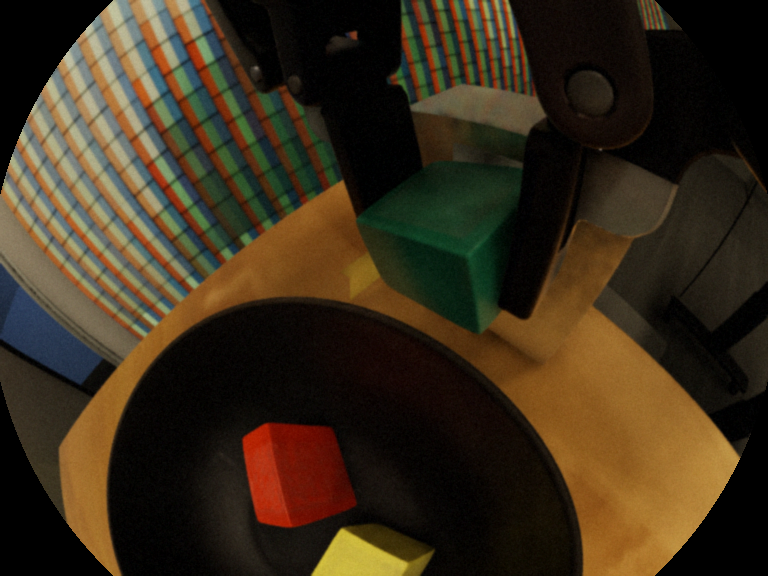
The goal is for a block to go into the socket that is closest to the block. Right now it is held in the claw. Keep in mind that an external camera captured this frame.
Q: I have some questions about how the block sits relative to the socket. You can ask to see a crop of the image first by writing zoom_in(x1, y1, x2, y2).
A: zoom_in(350, 30, 650, 330)
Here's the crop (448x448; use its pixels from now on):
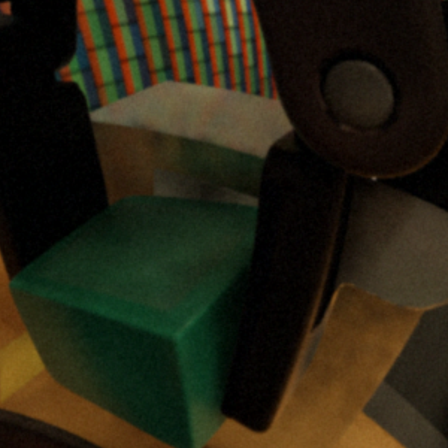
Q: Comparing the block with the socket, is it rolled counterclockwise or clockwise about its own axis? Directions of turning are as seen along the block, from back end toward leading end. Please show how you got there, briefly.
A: Across its leading end, its midline runs from (198, 195) to (218, 301)
Matched to the socket, that would run from (212, 198) to (207, 297)
So it's rolled about 14° counterclockwise
Final answer: Counterclockwise
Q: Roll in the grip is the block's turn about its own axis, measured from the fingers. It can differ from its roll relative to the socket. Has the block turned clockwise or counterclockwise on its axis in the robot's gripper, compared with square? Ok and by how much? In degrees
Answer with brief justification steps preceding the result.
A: Across its leading end, its midline runs from (198, 195) to (218, 301)
Square in the fingers, that would run from (211, 198) to (208, 297)
So it's rolled about 12° counterclockwise
Final answer: 12° counterclockwise
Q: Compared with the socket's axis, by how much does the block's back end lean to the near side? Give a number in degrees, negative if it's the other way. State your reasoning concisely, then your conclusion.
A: Leading end at (210, 252)
30 mm back along its center line: (107, 352)
If it were straight, that would be at (108, 354)
The difference has a component of 0.3 px to the near side
At about 2.78 px/mm, that's 0.3 / 2.78 = 0.1 mm
Its back end leans asin(0.1 / 30) = 0° that way
Final answer: 0
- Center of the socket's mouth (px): (229, 247)
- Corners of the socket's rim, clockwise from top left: (146, 164), (335, 229), (302, 335), (155, 263)
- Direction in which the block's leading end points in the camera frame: [0.70, -0.66, 0.27]
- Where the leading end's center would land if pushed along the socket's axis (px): (218, 243)
